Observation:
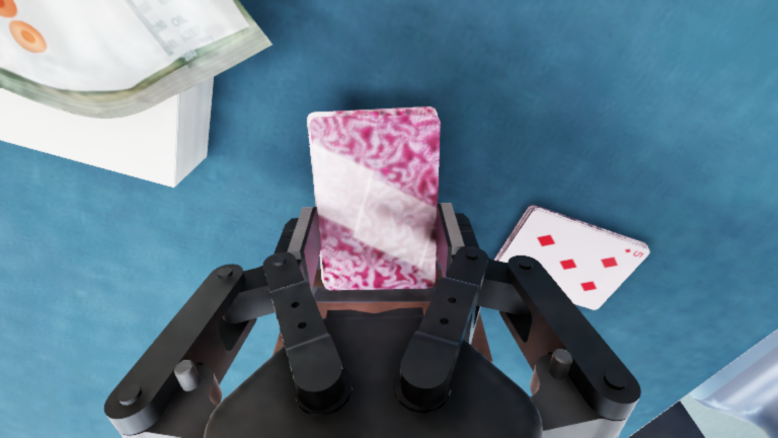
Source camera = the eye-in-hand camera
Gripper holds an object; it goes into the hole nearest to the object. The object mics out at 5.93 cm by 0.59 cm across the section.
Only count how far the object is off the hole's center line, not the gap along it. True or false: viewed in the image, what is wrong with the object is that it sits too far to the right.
True
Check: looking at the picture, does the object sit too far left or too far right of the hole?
Too far right
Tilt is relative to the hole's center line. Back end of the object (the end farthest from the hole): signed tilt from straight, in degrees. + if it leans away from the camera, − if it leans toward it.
10.6°
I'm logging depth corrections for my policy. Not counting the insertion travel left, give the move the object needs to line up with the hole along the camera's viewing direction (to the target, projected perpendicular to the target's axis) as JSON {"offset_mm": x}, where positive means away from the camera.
{"offset_mm": -4}
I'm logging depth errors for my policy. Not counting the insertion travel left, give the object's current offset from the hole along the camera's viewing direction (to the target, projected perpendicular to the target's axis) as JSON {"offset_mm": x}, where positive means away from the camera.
{"offset_mm": 4}
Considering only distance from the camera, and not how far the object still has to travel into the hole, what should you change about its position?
Move it closer to the camera
